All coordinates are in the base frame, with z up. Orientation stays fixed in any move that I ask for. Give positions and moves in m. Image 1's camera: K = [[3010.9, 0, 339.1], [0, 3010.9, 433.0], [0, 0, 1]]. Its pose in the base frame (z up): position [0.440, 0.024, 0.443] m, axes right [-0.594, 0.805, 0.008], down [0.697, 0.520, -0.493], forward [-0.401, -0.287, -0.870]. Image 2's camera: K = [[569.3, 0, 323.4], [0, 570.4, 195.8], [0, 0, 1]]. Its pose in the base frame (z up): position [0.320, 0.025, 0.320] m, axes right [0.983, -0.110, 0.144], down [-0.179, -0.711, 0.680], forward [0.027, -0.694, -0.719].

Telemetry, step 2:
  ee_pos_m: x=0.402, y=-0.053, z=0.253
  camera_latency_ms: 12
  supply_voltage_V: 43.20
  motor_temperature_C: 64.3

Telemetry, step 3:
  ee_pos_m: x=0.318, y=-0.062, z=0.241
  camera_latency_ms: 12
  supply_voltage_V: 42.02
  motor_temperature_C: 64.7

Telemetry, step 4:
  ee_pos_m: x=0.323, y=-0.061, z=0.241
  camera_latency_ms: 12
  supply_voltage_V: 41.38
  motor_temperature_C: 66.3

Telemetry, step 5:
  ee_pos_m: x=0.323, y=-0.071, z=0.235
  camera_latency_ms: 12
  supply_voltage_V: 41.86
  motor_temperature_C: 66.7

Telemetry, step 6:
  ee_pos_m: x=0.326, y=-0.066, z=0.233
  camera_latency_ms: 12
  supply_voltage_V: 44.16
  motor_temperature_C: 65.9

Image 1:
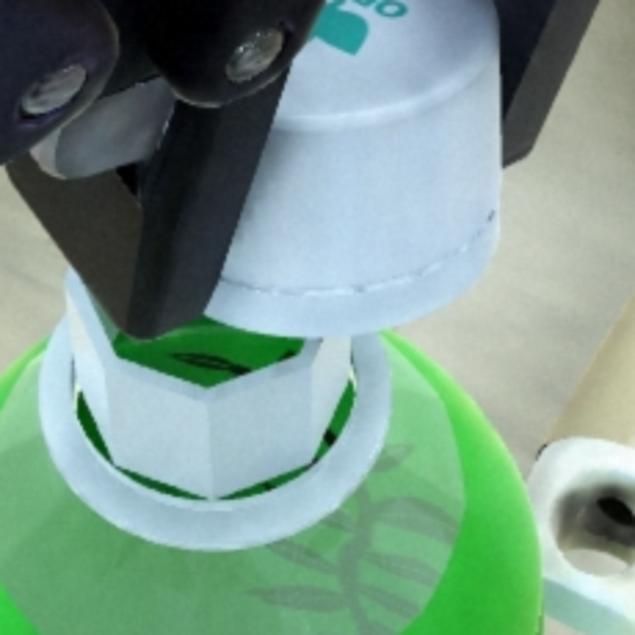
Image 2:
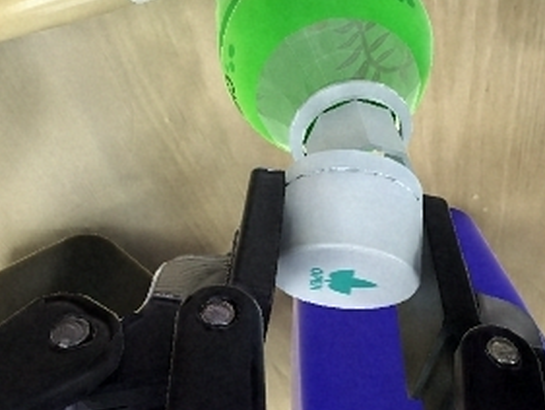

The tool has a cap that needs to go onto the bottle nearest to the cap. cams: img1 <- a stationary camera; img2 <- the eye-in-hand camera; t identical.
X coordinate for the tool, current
0.326
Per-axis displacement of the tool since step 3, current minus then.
x=0.008, y=-0.004, z=-0.008
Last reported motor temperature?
65.9 C
